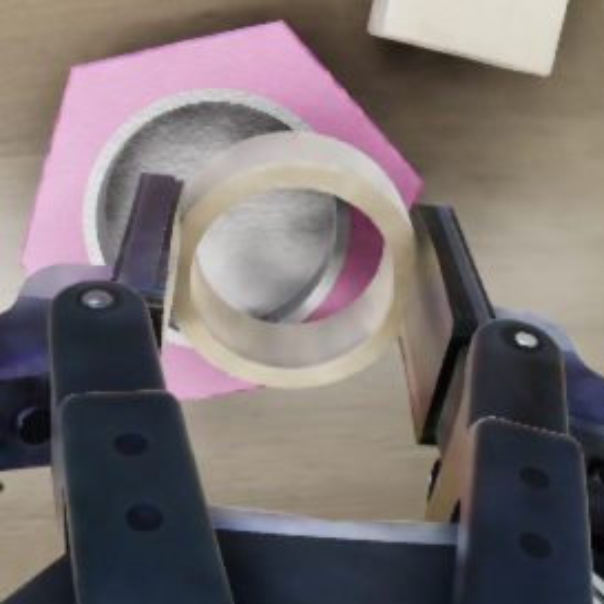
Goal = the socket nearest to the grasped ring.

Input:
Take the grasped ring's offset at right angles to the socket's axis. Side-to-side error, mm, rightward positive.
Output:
13.4 mm

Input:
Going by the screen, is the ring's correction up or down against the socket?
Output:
The correction is up on the screen.

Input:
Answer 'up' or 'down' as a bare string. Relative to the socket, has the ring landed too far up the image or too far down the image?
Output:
down

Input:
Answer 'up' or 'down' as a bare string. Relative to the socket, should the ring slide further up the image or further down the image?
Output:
up

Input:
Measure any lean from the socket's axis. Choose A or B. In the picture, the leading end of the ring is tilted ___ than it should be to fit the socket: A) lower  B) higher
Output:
B

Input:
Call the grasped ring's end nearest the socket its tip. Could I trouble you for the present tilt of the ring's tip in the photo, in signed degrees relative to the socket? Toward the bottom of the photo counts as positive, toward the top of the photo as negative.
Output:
-12.4°
